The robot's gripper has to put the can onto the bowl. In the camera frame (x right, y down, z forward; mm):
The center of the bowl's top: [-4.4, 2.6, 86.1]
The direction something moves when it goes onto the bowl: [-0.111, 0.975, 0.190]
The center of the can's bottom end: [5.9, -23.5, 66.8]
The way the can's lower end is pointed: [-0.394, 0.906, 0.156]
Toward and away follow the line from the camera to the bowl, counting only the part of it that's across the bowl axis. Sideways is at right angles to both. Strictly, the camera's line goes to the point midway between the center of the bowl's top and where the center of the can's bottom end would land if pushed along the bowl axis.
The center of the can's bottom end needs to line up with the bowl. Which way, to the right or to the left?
left

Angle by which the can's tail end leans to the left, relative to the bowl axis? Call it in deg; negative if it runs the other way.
-16.8

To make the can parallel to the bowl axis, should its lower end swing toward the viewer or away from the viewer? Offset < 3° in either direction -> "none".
none

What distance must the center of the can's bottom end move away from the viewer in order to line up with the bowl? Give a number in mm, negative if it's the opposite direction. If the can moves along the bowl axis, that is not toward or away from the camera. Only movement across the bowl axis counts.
14
